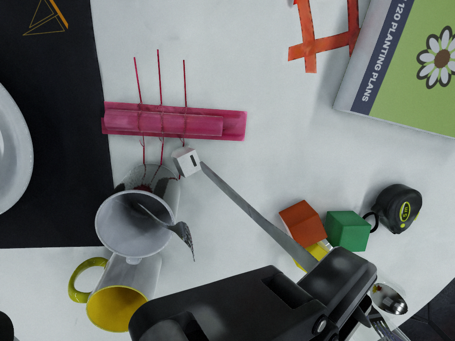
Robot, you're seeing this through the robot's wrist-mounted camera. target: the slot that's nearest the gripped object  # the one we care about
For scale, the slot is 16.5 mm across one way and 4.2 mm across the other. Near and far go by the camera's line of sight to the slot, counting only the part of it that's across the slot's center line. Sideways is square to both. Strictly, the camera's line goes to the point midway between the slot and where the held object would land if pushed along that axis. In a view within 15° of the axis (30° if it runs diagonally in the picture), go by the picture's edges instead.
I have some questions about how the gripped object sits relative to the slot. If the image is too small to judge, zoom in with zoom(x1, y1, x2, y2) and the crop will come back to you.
zoom(160, 100, 260, 200)
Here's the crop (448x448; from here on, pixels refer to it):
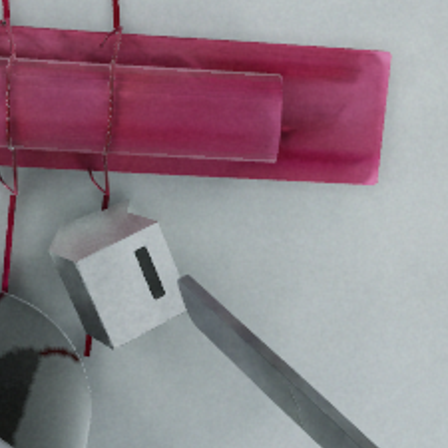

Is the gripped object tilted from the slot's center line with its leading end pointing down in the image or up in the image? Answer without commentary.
up

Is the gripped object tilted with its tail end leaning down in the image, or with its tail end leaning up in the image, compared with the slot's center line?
down

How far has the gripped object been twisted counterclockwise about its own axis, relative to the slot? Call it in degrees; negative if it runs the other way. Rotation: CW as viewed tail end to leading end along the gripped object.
-1

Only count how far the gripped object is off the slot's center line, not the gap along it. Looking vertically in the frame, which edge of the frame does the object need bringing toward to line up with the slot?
The top edge

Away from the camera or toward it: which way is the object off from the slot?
toward

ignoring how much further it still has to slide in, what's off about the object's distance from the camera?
it's too close
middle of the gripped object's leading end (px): (187, 296)
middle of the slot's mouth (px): (150, 273)
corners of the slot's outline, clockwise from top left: (133, 251), (145, 244), (166, 294), (154, 300)
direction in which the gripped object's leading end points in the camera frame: [-0.44, -0.34, 0.83]
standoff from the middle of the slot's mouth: 30.8 mm
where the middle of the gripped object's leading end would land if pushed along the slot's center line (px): (144, 277)
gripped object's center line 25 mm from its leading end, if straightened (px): (228, 313)
